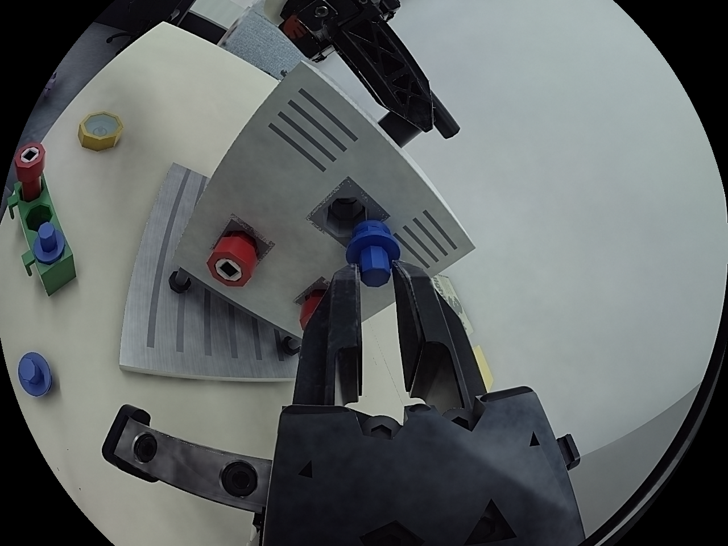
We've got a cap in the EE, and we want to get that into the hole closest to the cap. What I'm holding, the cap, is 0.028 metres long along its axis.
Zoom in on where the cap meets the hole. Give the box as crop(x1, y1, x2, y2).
crop(300, 160, 440, 300)
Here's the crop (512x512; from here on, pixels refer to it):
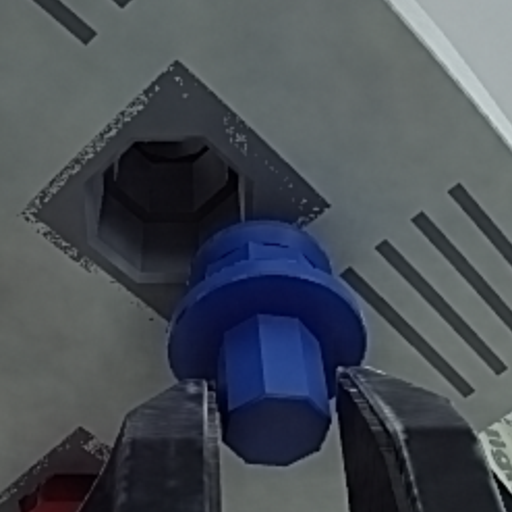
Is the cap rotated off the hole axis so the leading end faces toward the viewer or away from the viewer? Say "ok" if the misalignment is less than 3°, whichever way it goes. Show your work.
If it were straight, the cap would be seen about 33° from end-on
It's seen about 38° from end-on
Its tail end leans 38 - 33 = 5° away from the viewer, so its leading end points toward the viewer
Answer: toward
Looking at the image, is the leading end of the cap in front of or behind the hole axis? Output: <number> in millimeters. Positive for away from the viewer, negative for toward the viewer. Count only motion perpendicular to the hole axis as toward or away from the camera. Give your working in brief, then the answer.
Leading end at (259, 269), hole at (168, 210)
Gap along the axis ≈ 2.0 mm
Pushed straight in, it lands at (258, 261)
Its miss has a component of 55.2 px away from the viewer
Scale that way ≈ 6.83 px/mm
Offset = 55.2 / 6.83 = 8.1 mm
Answer: 8.1
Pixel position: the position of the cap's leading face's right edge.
(326, 266)
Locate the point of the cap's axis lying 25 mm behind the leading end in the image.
(274, 412)
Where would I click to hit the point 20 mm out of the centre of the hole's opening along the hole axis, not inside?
(166, 301)
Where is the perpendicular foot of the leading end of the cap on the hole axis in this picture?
(168, 218)
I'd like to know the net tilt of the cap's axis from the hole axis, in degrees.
5°
